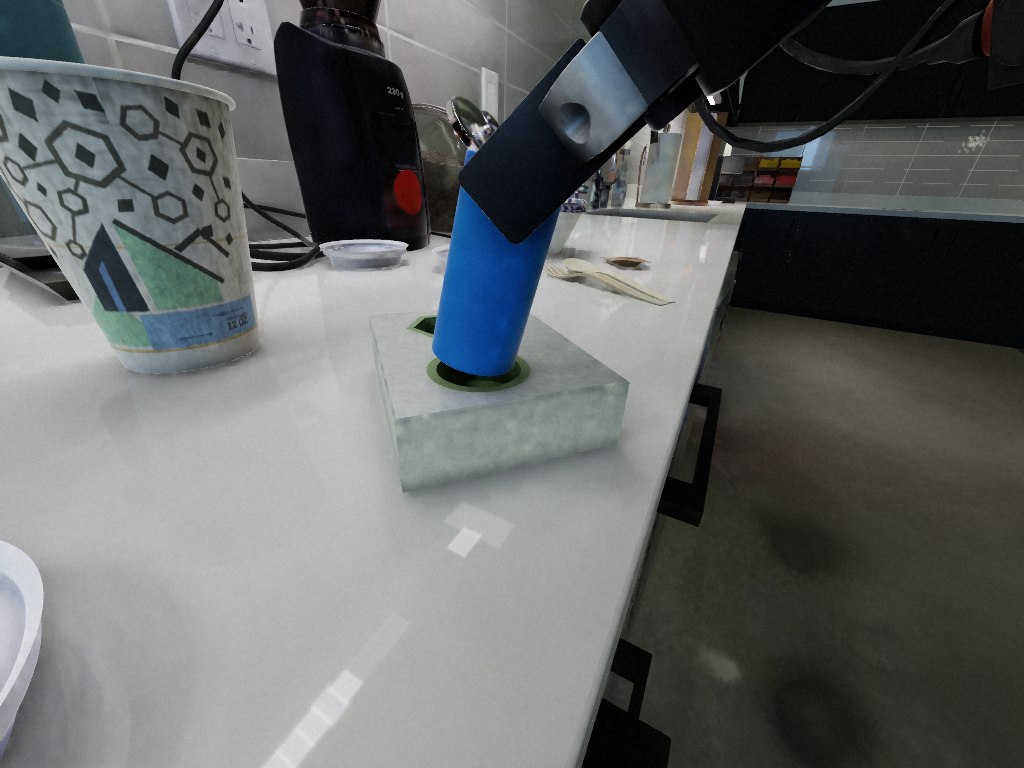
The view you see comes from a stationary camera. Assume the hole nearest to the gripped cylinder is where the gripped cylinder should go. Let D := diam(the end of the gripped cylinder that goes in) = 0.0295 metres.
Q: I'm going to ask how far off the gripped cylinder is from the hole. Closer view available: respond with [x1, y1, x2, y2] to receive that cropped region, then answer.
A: [340, 240, 550, 450]
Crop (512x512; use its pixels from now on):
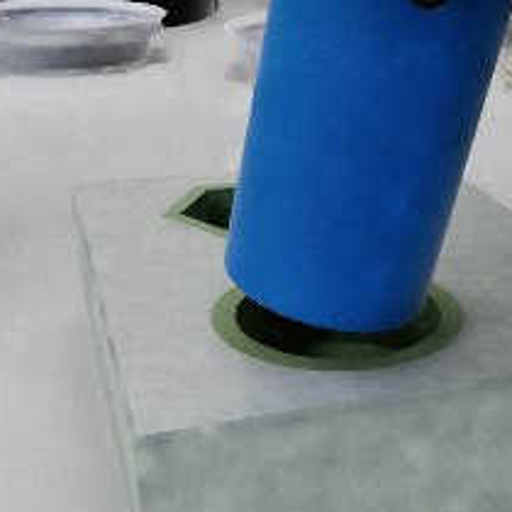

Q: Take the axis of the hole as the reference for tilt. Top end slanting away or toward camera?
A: toward

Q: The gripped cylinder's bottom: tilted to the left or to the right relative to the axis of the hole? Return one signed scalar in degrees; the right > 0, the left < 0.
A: -13

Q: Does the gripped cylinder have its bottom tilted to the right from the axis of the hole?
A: No
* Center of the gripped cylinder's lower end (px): [325, 279]
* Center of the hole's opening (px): [339, 311]
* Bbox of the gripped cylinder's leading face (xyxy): [223, 232, 423, 333]
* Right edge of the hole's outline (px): [441, 311]
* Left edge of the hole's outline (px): [234, 312]
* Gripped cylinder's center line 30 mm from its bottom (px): [375, 76]
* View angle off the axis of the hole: 65 degrees
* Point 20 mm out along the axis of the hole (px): [338, 179]
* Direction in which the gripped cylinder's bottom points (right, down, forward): [-0.26, 0.84, 0.48]
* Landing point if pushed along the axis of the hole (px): [326, 313]
